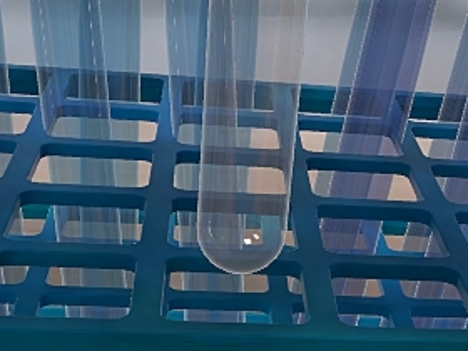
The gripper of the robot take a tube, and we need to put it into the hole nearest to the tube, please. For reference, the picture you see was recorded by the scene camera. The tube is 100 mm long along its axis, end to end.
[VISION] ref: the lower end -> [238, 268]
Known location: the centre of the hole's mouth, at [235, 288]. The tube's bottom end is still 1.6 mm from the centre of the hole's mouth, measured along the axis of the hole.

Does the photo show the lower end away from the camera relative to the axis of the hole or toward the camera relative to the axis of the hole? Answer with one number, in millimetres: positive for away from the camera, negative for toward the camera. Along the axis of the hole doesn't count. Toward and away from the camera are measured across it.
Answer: 3
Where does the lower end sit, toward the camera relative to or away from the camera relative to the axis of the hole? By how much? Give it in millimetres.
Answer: 3 mm away
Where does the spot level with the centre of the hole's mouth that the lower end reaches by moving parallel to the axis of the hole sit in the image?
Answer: [238, 279]
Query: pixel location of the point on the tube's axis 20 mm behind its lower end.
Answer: [249, 130]
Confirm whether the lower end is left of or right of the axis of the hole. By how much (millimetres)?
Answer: 0 mm
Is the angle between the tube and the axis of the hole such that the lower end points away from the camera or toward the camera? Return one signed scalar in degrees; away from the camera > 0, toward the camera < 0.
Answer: 3
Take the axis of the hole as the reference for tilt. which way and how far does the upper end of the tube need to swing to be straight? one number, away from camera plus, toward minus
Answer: +3°
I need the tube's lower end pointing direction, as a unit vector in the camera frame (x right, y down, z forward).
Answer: [-0.12, 0.89, 0.44]
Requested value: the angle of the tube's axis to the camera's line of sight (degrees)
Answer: 61
